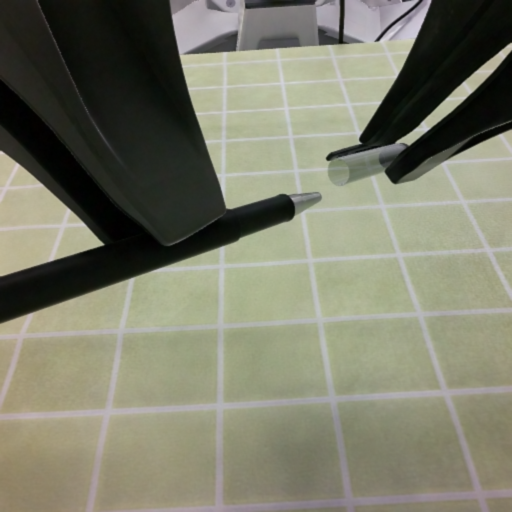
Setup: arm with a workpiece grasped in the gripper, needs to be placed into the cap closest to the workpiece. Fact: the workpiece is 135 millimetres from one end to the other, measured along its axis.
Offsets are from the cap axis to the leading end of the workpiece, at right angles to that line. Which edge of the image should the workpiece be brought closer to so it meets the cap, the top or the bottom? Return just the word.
top

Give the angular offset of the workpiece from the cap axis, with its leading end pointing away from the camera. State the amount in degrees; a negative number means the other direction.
-1

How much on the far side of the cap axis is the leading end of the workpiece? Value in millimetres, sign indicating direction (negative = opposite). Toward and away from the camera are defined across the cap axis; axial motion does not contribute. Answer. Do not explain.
-5

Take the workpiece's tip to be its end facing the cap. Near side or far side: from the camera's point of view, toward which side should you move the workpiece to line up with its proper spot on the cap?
Far side

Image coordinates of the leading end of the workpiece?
(318, 196)

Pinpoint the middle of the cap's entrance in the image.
(338, 172)

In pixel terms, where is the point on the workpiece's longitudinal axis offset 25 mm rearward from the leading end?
(261, 215)

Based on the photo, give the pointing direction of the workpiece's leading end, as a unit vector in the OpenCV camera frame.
[0.73, -0.29, 0.62]

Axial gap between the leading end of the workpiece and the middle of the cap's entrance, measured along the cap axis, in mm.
19 mm

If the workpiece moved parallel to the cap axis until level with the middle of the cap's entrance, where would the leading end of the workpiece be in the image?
(353, 185)
